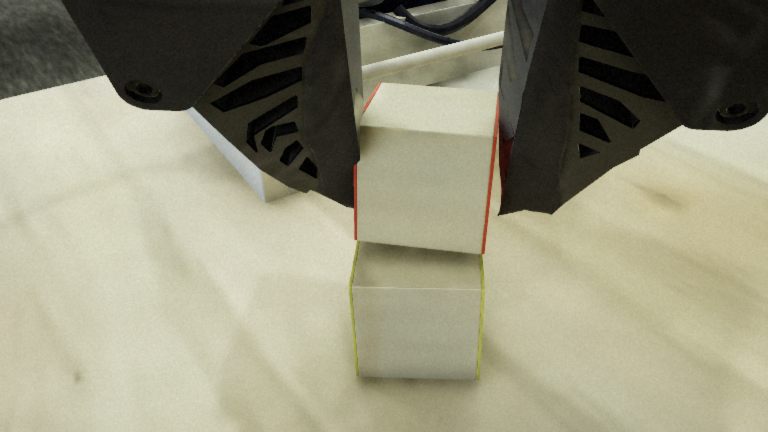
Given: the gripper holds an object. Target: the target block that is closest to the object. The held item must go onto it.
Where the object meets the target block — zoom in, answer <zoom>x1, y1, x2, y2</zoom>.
<zoom>230, 70, 520, 360</zoom>
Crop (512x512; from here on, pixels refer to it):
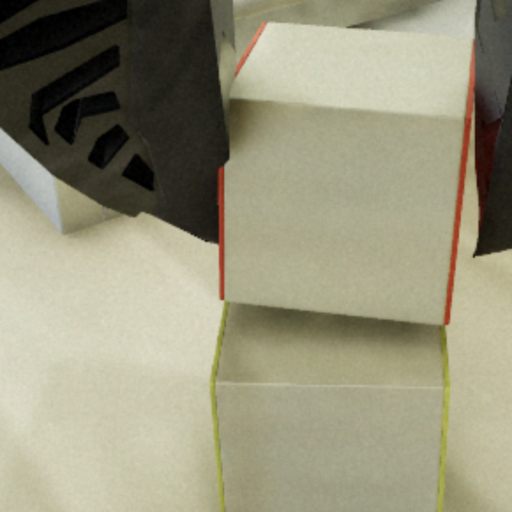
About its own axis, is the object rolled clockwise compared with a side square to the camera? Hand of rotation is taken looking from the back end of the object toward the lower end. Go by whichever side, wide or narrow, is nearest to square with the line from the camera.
yes
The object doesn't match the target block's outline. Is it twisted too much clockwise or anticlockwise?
clockwise
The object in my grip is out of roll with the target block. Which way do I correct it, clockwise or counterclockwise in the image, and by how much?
Counterclockwise, by 6°.
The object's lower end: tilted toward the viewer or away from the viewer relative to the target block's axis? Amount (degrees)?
4° toward
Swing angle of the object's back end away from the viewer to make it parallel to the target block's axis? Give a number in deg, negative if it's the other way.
-4
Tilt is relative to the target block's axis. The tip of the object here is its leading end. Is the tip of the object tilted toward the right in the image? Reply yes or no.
no
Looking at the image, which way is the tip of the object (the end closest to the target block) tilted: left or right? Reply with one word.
left
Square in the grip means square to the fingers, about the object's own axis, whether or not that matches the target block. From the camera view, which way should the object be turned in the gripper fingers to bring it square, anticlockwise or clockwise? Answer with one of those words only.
anticlockwise
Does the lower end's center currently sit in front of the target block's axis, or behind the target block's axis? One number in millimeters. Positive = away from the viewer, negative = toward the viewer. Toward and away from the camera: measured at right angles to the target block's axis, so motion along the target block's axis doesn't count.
9
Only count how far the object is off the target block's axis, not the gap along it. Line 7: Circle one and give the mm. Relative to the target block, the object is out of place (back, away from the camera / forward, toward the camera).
Back, away from the camera, 9 mm
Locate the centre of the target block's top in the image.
[332, 315]
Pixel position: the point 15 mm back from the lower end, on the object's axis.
[351, 163]
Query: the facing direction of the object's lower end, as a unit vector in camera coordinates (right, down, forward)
[-0.02, 0.87, 0.50]
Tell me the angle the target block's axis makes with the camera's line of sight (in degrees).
54
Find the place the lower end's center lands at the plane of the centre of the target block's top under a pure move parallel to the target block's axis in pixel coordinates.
[346, 275]
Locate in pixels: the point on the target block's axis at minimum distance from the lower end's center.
[332, 299]
